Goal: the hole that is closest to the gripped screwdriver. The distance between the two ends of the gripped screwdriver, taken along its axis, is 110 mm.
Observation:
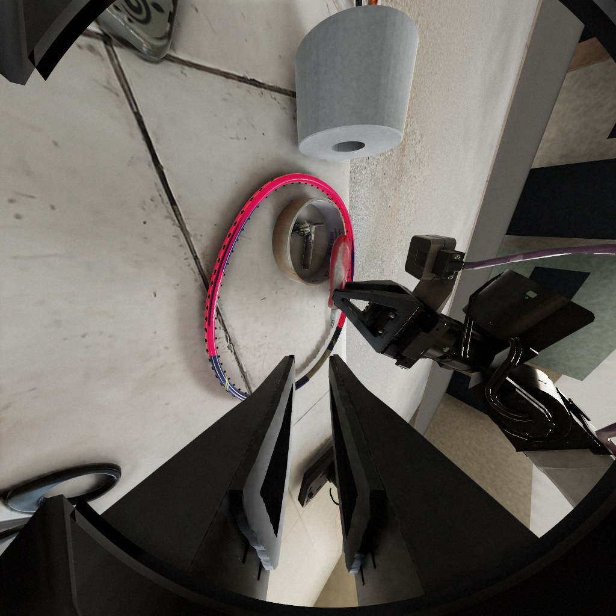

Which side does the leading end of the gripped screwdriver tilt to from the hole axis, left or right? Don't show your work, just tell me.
right
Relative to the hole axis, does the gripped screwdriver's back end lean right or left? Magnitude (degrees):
left, 3°
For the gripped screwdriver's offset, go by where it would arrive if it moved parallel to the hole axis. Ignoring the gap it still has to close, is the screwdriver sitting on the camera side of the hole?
No
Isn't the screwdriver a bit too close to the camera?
No
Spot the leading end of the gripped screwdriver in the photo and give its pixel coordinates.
(343, 234)
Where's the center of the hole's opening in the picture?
(347, 147)
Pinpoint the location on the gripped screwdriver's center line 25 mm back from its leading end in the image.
(340, 260)
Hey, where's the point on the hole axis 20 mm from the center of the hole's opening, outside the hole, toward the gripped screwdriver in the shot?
(346, 178)
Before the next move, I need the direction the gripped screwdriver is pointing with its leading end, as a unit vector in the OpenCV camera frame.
[0.03, -0.89, -0.46]
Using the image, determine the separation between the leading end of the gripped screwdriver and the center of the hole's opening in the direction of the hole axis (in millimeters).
64.3 mm
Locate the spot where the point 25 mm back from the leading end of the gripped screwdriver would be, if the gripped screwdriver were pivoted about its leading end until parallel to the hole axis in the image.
(341, 260)
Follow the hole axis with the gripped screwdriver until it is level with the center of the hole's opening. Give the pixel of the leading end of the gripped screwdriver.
(348, 150)
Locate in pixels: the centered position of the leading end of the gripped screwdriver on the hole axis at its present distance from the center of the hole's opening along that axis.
(342, 235)
